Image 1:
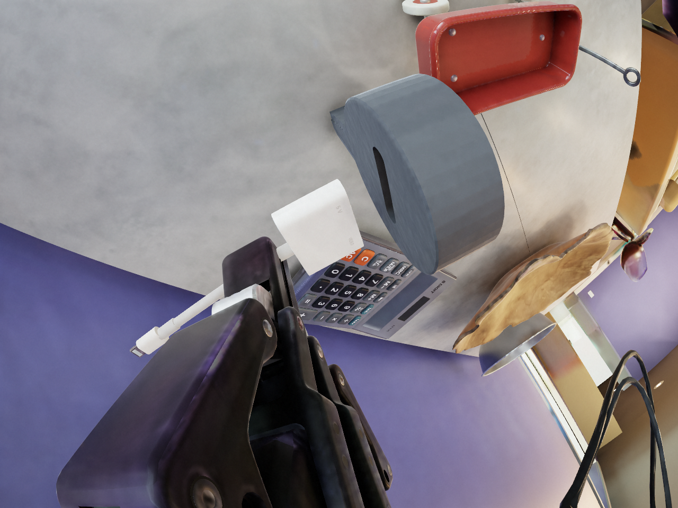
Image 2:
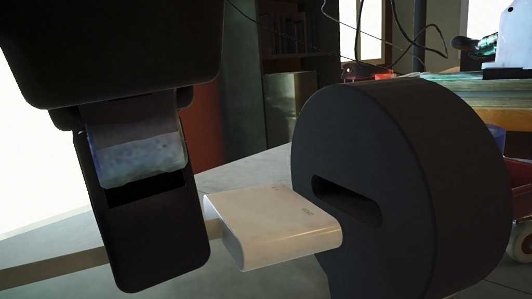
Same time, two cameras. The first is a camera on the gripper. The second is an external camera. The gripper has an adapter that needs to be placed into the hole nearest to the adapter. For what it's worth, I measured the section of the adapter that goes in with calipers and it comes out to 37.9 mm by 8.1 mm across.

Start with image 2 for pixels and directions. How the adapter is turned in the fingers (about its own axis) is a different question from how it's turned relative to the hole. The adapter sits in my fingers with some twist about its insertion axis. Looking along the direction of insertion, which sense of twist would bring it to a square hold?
Counterclockwise

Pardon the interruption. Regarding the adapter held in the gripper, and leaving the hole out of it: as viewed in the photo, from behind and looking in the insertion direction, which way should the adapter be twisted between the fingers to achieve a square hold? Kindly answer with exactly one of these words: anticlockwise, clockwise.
anticlockwise

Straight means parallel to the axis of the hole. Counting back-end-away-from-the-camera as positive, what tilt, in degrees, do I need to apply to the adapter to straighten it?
2 degrees

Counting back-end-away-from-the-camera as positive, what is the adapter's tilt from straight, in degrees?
-2 degrees

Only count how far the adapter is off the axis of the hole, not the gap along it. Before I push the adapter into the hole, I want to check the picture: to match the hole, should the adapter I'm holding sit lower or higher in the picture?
higher

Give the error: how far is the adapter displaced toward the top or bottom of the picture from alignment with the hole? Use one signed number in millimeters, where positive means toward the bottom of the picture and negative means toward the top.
+0.7 mm

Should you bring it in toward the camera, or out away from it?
Out away from it

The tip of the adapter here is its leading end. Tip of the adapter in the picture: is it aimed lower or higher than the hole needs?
lower

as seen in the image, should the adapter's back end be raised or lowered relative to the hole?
it should be lowered.

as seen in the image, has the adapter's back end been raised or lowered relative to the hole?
it's been raised.

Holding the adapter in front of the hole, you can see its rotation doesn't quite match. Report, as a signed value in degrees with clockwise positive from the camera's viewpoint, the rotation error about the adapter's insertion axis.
+3 degrees

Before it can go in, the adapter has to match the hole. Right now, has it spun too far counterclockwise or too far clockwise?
clockwise
